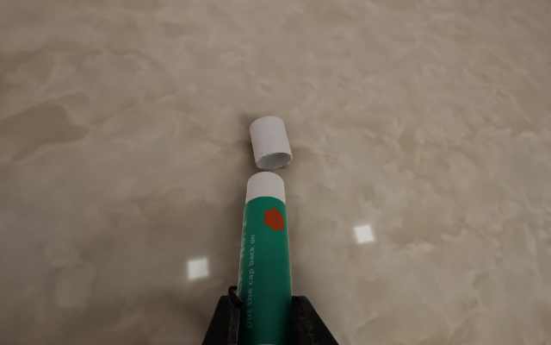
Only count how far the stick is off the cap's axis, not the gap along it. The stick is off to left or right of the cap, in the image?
Left
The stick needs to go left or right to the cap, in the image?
Right
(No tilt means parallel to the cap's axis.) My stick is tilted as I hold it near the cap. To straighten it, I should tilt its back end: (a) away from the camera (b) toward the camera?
a
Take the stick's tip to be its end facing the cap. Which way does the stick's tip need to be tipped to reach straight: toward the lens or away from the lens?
Toward the lens, by 25.1°.
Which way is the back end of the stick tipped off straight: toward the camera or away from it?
The back end is tipped toward the camera.
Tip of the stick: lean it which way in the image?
Left
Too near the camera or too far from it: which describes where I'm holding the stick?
Too near the camera.
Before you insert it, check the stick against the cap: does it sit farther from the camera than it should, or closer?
Closer
